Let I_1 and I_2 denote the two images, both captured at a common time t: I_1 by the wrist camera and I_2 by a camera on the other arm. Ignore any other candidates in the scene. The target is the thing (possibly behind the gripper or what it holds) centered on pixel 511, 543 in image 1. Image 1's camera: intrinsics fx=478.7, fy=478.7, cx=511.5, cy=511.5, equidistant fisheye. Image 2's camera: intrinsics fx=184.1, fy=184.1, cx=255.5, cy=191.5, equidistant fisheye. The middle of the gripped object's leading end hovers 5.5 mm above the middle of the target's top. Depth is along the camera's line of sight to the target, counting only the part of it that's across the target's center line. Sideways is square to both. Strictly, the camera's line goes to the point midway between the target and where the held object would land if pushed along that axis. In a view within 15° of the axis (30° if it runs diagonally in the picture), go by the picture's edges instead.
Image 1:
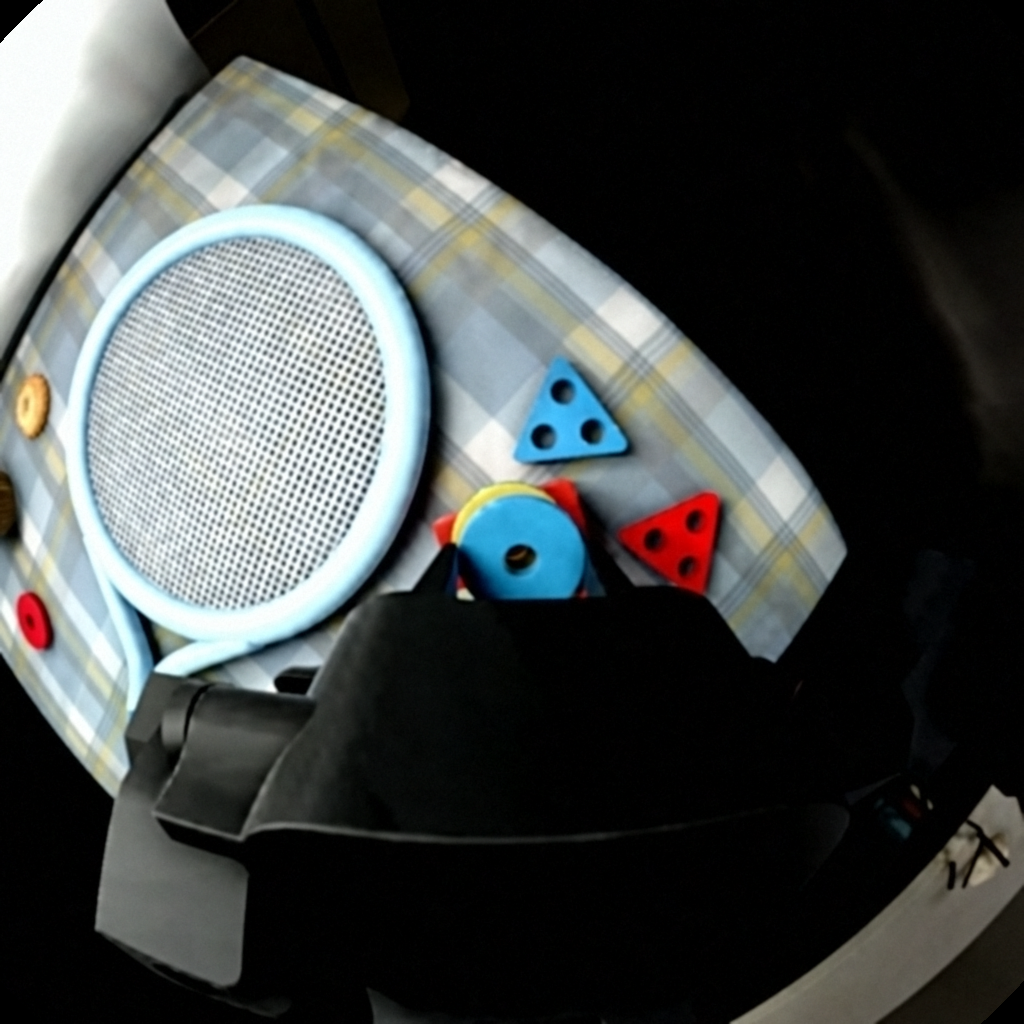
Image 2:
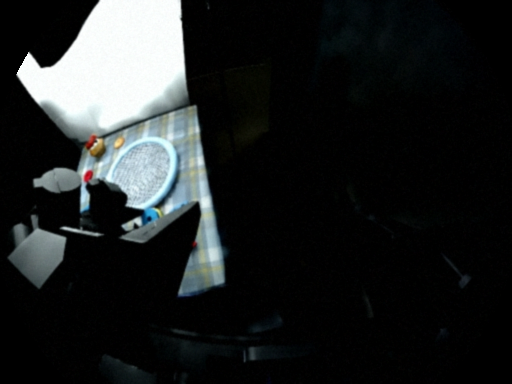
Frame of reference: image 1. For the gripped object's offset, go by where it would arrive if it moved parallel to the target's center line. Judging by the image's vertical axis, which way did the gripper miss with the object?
Down
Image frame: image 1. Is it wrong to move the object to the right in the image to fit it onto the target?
Yes
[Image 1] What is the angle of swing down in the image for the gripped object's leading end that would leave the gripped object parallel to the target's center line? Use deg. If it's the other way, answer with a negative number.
9
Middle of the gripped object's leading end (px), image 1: (520, 553)
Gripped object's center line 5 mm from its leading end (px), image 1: (521, 558)
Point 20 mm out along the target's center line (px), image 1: (512, 554)
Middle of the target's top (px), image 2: (152, 218)
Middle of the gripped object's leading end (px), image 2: (151, 219)
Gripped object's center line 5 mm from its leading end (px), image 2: (150, 219)
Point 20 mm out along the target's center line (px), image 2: (147, 215)
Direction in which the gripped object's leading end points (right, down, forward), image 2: [0.08, 0.25, 0.96]
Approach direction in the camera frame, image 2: [0.00, 0.39, 0.92]
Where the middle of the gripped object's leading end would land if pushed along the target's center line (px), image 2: (152, 220)
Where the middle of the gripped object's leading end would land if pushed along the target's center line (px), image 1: (520, 550)
